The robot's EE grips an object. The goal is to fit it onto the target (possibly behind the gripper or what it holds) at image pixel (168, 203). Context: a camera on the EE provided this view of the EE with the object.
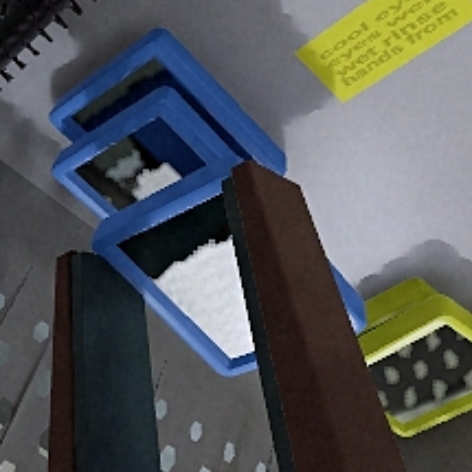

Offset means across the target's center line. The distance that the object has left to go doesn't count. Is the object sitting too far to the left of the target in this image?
No
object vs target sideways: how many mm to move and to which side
17.5 mm, left
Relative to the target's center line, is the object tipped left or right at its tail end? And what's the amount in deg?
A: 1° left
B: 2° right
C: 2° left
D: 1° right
C
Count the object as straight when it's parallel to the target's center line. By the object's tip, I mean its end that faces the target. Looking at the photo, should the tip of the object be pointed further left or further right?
It should be pointed further left.
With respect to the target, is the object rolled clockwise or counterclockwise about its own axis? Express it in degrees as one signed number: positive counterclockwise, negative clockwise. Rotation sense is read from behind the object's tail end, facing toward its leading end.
0
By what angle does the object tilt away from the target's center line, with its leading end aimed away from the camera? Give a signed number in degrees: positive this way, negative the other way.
+2
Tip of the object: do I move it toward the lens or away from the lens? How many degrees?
Toward the lens, 2°
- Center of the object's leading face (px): [231, 262]
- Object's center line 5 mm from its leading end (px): [228, 280]
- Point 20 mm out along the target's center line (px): [154, 266]
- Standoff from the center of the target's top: 16.7 mm
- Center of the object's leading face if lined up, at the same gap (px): [156, 254]
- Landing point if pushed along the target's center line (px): [235, 210]
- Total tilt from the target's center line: 3°
